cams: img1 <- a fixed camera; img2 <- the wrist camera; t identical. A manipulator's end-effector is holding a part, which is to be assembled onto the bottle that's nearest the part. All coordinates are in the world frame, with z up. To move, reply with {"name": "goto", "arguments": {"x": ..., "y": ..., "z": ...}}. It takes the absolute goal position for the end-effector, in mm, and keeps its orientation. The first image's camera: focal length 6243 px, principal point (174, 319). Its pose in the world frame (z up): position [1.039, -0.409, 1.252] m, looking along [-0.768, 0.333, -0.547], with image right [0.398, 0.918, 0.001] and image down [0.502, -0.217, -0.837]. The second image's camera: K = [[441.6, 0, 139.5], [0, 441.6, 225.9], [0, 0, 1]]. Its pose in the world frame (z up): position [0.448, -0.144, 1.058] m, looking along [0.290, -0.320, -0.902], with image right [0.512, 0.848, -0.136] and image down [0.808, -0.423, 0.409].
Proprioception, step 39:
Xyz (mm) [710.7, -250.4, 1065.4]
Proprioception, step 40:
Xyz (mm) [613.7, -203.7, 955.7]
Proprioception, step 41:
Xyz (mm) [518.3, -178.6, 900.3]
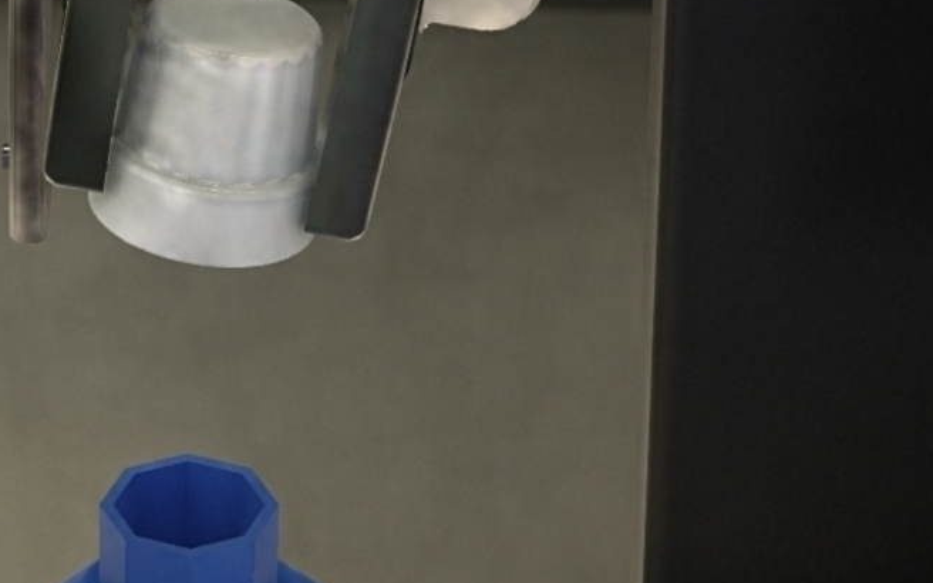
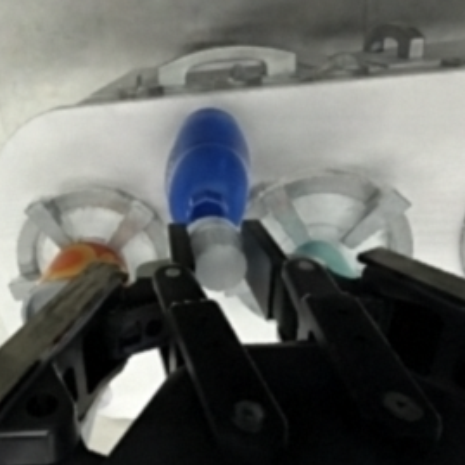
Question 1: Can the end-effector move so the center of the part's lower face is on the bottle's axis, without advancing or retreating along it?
{"name": "goto", "arguments": {"x": 520.1, "y": -180.9, "z": 900.3}}

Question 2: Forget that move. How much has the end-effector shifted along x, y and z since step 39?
[-192.4, 71.8, -165.1]
